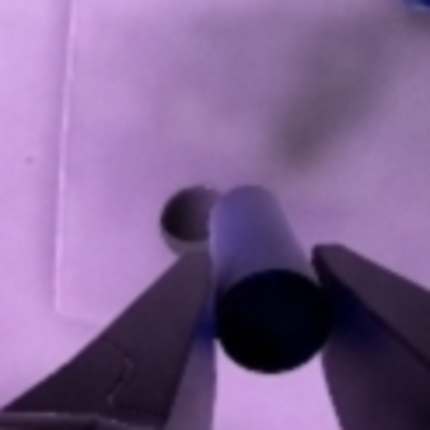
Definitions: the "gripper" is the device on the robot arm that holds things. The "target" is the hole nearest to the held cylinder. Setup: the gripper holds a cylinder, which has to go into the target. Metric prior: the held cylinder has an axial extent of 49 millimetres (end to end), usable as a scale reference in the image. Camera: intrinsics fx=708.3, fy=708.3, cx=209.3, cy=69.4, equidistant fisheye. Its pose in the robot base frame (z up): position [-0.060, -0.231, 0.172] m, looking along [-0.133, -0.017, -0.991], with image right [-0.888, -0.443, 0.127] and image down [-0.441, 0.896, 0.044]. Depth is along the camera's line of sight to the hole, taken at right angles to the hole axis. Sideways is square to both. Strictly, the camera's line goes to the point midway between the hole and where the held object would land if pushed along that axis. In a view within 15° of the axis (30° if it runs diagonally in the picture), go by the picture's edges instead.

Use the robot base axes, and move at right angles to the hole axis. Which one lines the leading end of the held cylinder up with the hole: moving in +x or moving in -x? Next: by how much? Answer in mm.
+x, 5.4 mm
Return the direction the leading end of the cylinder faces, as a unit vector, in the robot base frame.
[-0.09, -0.07, -0.99]
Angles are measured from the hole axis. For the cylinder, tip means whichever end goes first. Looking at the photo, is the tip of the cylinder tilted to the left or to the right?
To the right.
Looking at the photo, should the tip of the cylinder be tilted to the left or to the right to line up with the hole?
To the left.
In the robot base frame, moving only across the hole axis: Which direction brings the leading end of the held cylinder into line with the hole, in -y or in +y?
+y
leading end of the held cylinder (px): [248, 223]
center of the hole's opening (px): [198, 223]
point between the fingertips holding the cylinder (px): [254, 279]
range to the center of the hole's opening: 15.8 cm
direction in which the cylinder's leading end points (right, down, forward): [-0.01, -0.06, 1.00]
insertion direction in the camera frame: [-0.13, -0.04, 0.99]
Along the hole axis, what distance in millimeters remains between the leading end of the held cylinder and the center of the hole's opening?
Unclear from this far: about 7 to 24 mm. A closer look would settle it.
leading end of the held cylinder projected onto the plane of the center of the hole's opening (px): [234, 204]
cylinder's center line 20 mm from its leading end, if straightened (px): [269, 252]
